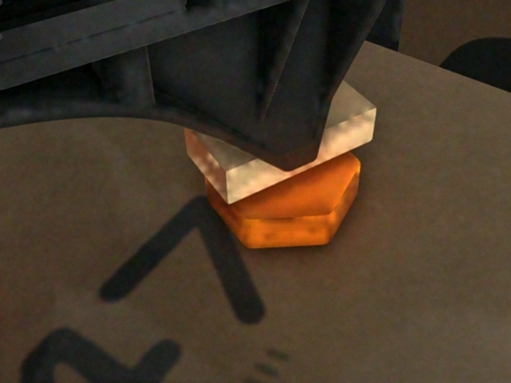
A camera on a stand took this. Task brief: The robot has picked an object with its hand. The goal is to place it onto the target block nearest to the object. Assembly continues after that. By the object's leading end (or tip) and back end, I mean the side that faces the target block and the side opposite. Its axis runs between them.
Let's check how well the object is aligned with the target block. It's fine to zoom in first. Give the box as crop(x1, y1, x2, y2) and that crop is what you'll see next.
crop(120, 50, 410, 340)
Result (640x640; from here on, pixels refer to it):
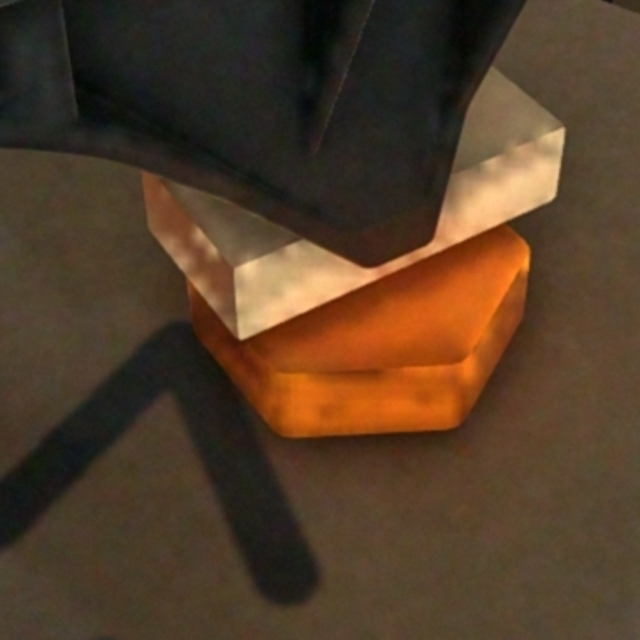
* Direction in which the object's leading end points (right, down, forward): [0.02, 0.70, 0.71]
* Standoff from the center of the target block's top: 3 mm
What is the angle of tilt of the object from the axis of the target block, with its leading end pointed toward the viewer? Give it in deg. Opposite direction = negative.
0
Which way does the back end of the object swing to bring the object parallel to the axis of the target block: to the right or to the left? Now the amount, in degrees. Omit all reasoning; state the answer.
Left, 1°
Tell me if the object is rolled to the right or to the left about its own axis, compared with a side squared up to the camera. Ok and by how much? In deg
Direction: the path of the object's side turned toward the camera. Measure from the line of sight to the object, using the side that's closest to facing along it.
Right, 33°
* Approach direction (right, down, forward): [0.04, 0.70, 0.71]
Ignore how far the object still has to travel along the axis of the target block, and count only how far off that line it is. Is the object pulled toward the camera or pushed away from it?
pushed
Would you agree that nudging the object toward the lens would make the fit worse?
No
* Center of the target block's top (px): (358, 255)
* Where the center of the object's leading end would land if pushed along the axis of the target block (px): (353, 230)
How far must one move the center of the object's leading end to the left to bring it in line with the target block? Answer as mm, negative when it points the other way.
-1
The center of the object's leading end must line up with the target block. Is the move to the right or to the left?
Right
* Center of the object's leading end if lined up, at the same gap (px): (358, 240)
